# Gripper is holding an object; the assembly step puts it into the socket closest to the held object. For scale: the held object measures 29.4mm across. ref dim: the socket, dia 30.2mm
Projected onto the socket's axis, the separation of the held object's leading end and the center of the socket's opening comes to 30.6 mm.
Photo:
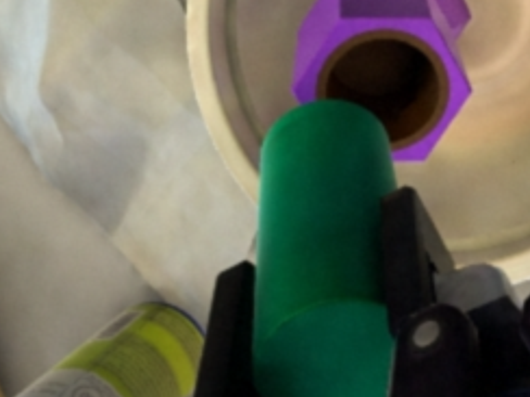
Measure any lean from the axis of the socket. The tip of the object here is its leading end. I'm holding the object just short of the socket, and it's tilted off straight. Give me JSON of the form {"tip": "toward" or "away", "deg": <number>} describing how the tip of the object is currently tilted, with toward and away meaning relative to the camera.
{"tip": "toward", "deg": 6}
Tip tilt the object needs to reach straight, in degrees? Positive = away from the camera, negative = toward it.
+6°
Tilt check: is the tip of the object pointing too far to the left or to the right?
left
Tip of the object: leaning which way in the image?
Left
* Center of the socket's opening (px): x=383, y=91
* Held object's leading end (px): x=325, y=153
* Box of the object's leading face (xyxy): [261, 98, 389, 206]
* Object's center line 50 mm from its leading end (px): x=339, y=325
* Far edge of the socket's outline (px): x=384, y=143
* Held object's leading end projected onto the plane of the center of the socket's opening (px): x=327, y=94
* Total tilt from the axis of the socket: 7°
